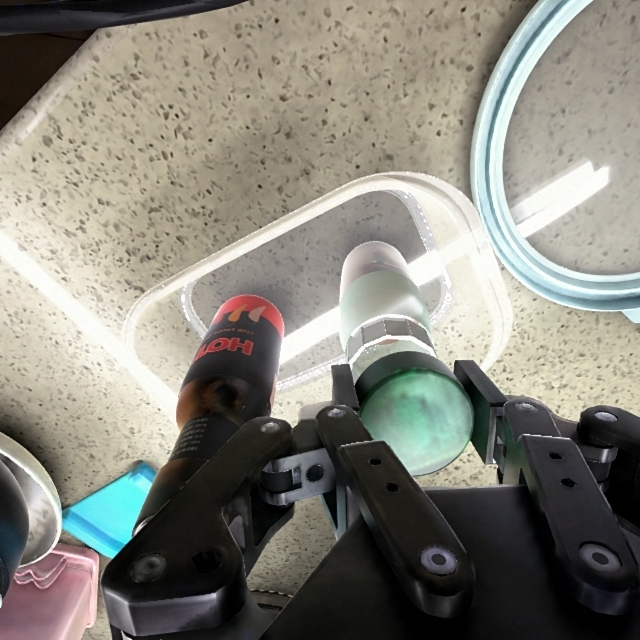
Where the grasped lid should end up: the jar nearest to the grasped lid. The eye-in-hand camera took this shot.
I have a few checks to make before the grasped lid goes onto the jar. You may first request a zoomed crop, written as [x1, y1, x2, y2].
[300, 320, 470, 490]
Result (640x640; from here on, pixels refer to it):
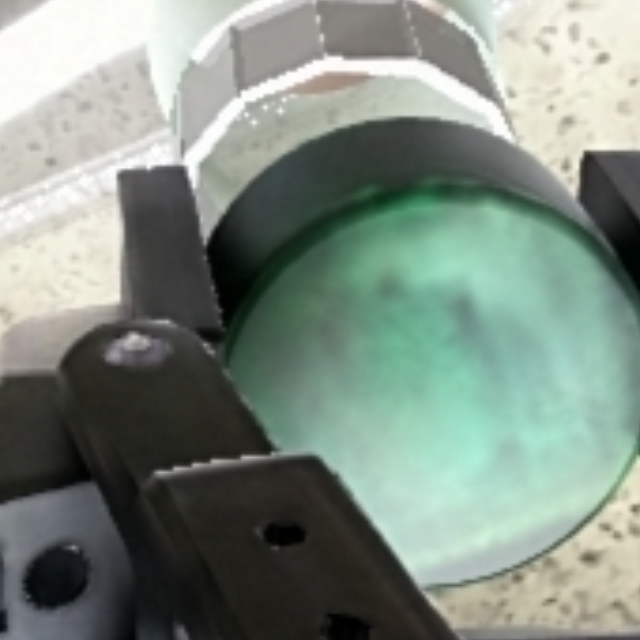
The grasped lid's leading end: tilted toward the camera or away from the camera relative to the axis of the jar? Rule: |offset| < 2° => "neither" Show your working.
Leading end at [395, 311]
10 mm back along its center line: [416, 361]
If it were straight, that would be at [410, 380]
The difference has a component of 15.7 px toward the camera
At about 8.08 px/mm, that's 15.7 / 8.08 = 1.9 mm
Its rear end leans asin(1.9 / 10) = 11° that way, so its leading end points away from the camera
So: Away
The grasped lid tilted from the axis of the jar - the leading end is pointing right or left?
Left
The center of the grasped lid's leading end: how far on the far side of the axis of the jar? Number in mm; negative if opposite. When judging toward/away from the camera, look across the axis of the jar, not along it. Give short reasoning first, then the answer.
Leading end at [395, 311], jar at [351, 207]
Gap along the axis ≈ 8.2 mm
Pushed straight on, it lands at [383, 259]
Its miss has a component of 56.8 px away from the camera
Scale that way ≈ 7.77 px/mm
Offset = 56.8 / 7.77 = 7.3 mm
So: 7.3
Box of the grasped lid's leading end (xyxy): [190, 114, 601, 493]
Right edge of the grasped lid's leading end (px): [604, 265]
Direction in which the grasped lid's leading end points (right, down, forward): [-0.01, -0.29, 0.96]
